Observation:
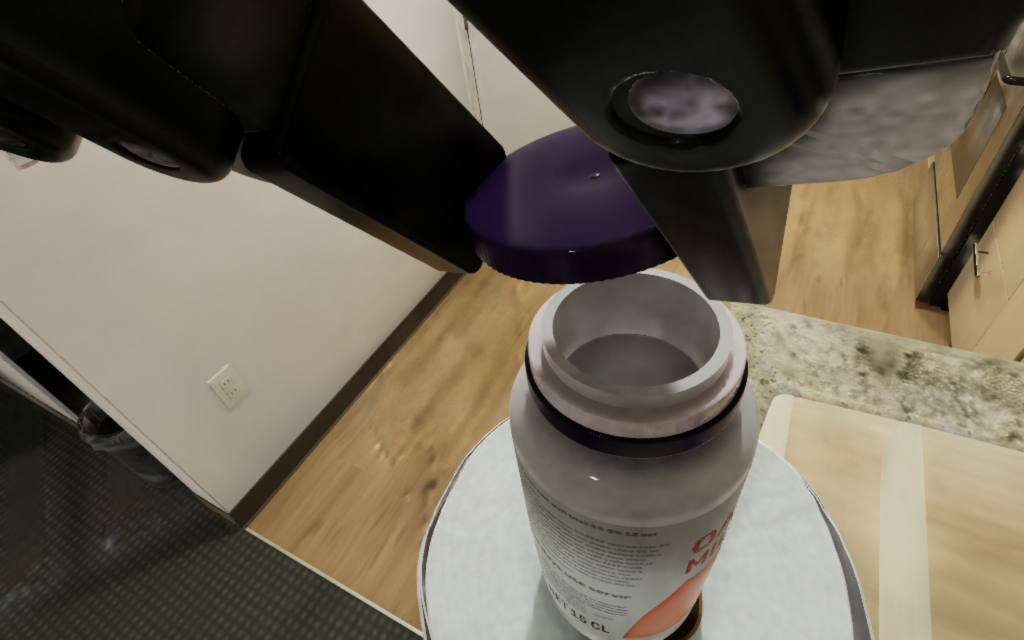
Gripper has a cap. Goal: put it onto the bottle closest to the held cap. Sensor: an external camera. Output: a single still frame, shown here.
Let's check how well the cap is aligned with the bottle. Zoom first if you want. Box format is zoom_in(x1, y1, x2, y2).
zoom_in(400, 40, 820, 460)
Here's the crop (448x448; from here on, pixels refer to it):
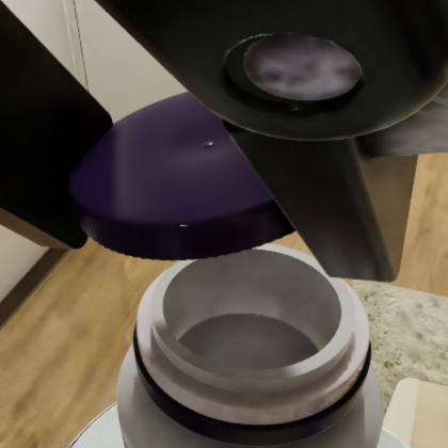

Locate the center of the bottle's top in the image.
[249, 301]

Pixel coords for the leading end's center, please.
[209, 173]

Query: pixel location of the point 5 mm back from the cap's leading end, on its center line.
[203, 140]

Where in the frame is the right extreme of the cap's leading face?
[360, 149]

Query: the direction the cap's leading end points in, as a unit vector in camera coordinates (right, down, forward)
[0.27, 0.74, 0.62]

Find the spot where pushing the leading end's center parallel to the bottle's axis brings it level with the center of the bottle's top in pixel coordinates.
[210, 296]

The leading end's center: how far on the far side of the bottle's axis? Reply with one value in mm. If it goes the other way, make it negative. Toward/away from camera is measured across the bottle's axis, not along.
1.0

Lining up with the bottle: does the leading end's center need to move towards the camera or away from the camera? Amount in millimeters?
towards, 1.0 mm

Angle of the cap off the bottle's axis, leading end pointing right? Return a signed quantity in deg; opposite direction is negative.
9

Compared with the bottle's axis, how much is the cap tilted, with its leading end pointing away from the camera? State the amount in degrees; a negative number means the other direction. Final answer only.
-2

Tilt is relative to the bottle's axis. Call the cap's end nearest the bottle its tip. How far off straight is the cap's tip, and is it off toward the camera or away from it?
2°, toward the camera

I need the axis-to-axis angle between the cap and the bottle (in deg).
10 deg
